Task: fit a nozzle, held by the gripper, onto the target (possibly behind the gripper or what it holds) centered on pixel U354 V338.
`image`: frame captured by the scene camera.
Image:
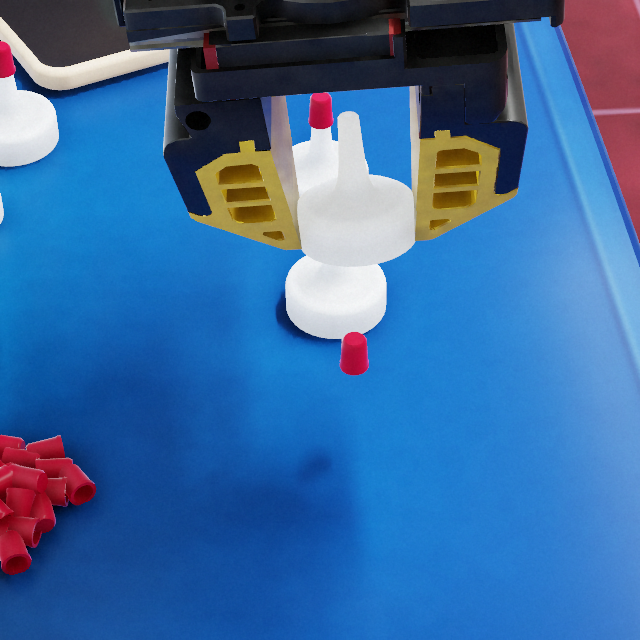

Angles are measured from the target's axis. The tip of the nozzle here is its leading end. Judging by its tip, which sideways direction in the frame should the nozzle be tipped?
Left

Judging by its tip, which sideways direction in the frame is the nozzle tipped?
Right

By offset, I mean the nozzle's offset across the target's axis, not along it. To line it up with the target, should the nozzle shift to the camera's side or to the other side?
the other side

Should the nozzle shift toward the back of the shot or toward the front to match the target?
Toward the back

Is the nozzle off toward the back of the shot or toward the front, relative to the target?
Toward the front

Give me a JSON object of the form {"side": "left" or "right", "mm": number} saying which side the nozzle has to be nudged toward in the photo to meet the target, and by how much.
{"side": "left", "mm": 1.0}

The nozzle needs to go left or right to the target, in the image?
Left

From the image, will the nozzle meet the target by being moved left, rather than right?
Yes

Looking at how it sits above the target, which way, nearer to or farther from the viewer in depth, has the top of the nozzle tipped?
Away from the viewer
